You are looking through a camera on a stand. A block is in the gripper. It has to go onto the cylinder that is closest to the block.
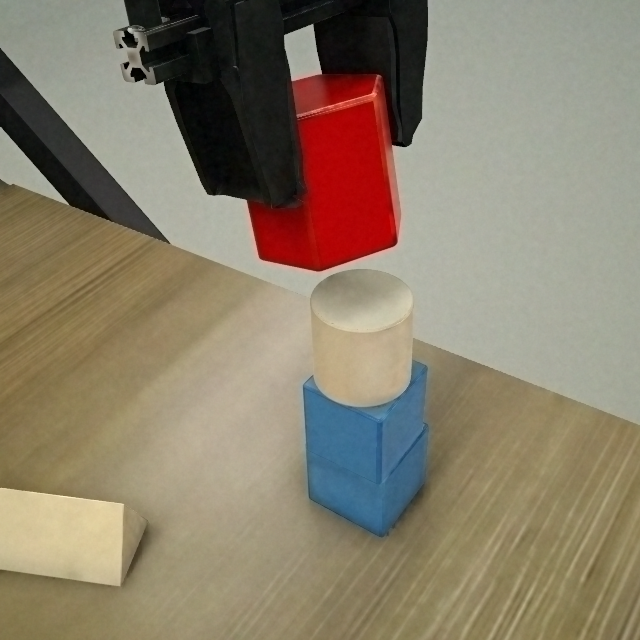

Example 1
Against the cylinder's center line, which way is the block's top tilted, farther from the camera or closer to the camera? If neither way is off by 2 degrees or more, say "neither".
farther

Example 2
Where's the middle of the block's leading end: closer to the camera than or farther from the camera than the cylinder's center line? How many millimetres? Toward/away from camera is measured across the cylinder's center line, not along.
farther, 6.3 mm
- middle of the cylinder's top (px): (362, 298)
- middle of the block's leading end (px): (331, 238)
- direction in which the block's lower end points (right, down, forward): [0.16, 0.87, 0.46]
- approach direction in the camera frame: [0.03, 0.78, 0.63]
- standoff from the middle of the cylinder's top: 15.8 mm
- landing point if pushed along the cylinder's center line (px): (332, 284)
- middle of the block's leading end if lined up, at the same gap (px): (362, 251)
